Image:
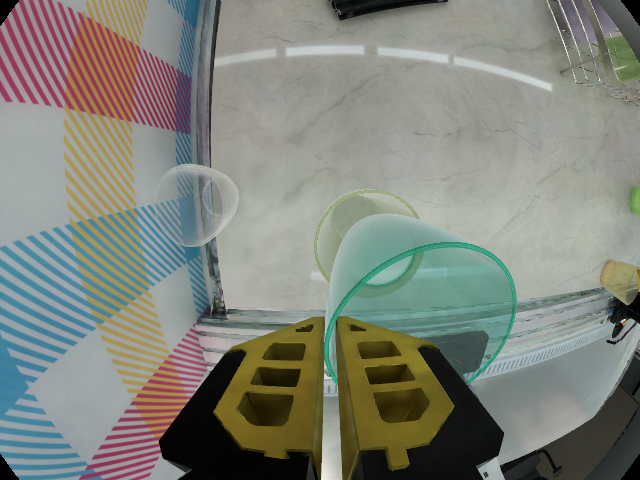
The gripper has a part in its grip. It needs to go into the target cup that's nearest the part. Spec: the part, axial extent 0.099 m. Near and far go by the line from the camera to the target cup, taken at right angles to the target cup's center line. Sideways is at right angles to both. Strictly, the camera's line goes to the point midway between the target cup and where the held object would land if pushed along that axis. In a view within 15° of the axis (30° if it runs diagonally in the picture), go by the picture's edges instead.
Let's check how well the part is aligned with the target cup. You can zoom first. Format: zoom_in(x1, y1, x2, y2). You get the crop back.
zoom_in(240, 180, 460, 400)
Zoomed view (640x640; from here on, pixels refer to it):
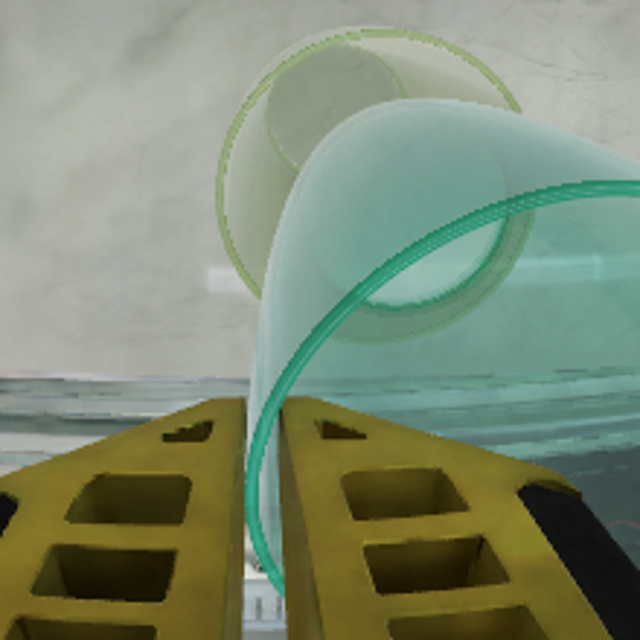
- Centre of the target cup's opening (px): (382, 197)
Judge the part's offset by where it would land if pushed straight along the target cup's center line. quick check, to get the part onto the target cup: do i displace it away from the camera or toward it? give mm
toward the camera, 4 mm
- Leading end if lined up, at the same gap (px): (384, 200)
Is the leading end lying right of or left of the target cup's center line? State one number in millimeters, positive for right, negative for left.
3
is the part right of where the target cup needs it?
yes
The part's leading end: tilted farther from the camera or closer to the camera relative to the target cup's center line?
Closer
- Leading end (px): (403, 206)
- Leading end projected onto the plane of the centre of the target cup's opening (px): (401, 203)
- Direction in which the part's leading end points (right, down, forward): [0.01, -0.30, 0.95]
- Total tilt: 3.1°
